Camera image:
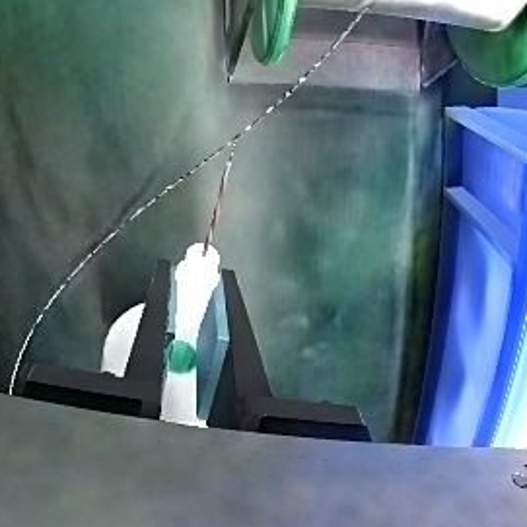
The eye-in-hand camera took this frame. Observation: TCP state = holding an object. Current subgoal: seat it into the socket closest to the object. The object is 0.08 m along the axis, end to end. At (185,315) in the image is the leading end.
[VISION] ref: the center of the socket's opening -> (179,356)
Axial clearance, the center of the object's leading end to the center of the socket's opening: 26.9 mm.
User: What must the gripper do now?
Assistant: Tilt the object's tail end 9 deg farther from the camera, pivoting on its leading end. Move the object 2.7 mm right and 1.7 mm farther from the camera. Then push it straight in.
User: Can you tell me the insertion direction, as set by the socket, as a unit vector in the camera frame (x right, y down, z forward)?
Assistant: [-0.15, 0.67, 0.73]
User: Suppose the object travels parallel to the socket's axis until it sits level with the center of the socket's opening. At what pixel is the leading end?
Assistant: (171,358)
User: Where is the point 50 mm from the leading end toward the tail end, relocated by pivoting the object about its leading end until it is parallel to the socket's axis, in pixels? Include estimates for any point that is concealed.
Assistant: (220,202)
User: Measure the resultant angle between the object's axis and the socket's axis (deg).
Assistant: 9 deg
